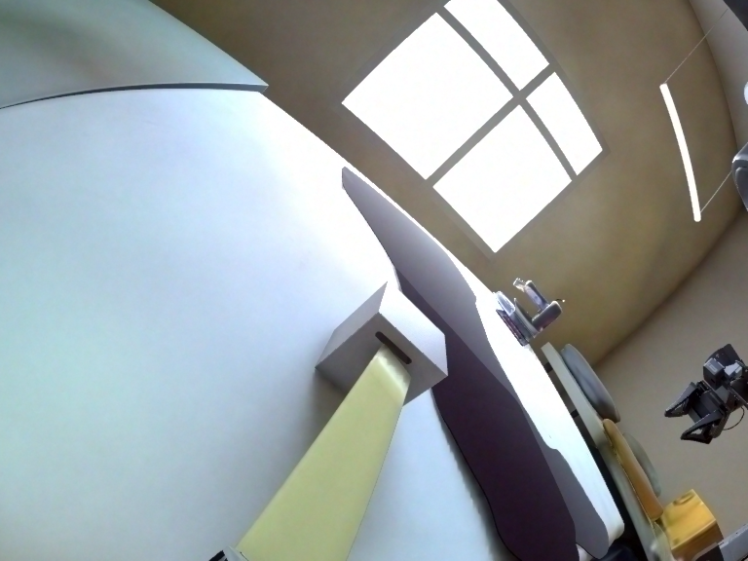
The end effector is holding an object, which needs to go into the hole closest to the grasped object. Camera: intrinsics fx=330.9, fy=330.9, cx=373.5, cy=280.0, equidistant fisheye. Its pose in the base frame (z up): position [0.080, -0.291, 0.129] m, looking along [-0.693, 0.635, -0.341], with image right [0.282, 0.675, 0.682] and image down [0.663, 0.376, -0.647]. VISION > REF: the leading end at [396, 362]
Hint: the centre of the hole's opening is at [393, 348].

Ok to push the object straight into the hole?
No. Tilt the object's tail end 6 deg to the right and 12 deg away from the viewer, pivoting on its leading end. Twist it 5 deg anticlockwise, as seen from its tail end. Shift the object 2.9 mm to the left and 5.8 mm toward the viewer. Then guide it straight in.
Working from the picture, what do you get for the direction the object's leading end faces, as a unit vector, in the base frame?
[-0.68, 0.72, -0.10]
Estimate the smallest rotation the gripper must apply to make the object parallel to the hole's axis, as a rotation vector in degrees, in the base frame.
[3, 5, 12]
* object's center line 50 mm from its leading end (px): [377, 402]
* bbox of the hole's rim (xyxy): [375, 331, 411, 364]
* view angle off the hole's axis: 32 deg
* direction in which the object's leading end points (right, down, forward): [0.23, -0.12, 0.97]
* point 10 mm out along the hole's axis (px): [392, 357]
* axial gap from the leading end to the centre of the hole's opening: 4.9 mm
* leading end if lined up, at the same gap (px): [393, 352]
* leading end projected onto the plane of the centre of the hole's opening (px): [397, 357]
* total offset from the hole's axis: 6.5 mm
